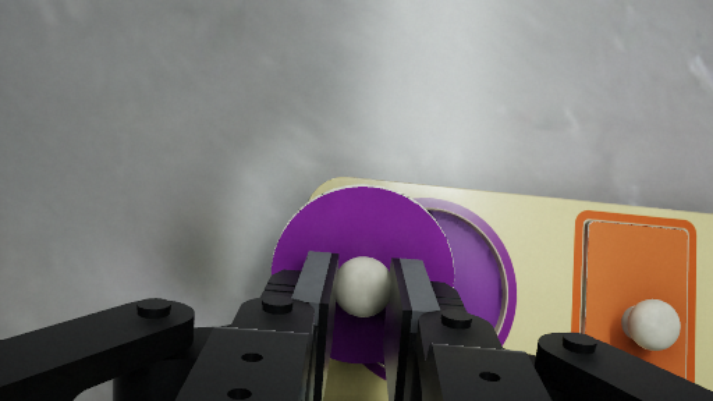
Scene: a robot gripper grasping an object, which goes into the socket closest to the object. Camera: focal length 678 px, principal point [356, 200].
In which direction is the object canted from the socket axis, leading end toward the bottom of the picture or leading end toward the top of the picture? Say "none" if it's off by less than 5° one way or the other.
Up
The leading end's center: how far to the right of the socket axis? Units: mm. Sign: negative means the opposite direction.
-19
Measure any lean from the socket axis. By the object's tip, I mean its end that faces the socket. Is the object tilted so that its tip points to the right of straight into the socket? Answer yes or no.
yes
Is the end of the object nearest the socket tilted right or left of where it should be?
right
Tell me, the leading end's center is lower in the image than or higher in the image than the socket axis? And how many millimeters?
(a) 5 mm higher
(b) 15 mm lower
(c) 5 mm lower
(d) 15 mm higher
a
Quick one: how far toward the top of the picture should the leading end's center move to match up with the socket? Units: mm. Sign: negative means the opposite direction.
-5
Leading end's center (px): [362, 273]
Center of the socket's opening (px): [427, 292]
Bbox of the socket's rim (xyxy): [344, 208, 505, 376]
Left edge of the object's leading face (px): [272, 269]
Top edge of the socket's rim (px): [426, 208]
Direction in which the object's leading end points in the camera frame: [0.00, -0.16, 0.99]
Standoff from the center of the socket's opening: 13 mm
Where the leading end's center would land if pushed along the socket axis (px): [352, 273]
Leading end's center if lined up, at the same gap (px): [442, 293]
